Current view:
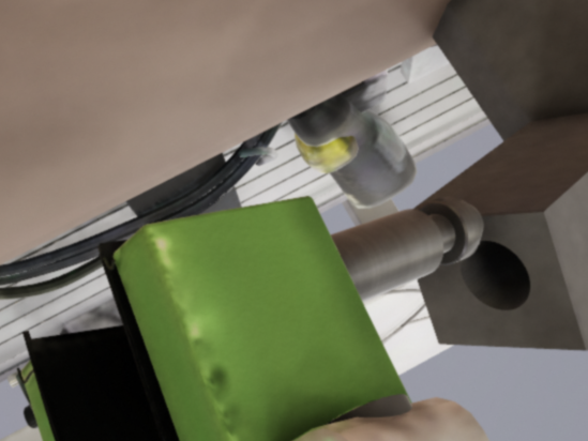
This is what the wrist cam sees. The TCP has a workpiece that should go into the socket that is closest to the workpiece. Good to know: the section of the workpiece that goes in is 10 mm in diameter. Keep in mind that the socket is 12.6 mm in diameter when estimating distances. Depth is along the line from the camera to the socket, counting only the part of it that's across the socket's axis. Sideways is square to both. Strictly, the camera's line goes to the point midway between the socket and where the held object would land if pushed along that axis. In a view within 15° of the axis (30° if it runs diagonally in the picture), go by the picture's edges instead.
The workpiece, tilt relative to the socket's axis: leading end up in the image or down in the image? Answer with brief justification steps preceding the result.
Leading end at [467, 222]
20 mm back along its center line: [389, 252]
If it were straight, that would be at [395, 280]
The difference has a component of 25.3 px up in the image
At about 7.13 px/mm, that's 25.3 / 7.13 = 3.5 mm
Its back end leans asin(3.5 / 20) = 10° that way, so its leading end points down in the image
Answer: down

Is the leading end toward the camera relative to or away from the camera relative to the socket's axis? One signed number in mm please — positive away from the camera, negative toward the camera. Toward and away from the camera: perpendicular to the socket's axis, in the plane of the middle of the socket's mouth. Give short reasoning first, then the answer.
Leading end at [467, 222], socket at [494, 275]
Gap along the axis ≈ 4.8 mm
Pushed straight in, it lands at [482, 210]
Its miss has a component of 35.3 px toward the camera
Scale that way ≈ 4.75 px/mm
Offset = 35.3 / 4.75 = 7.4 mm
Answer: -7.4

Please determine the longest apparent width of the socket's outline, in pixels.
80 px

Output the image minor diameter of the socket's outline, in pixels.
58 px

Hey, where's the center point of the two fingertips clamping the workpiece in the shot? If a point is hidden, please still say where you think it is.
[158, 289]

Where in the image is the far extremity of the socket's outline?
[472, 293]

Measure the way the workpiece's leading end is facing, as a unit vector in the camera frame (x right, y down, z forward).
[0.70, -0.17, 0.70]
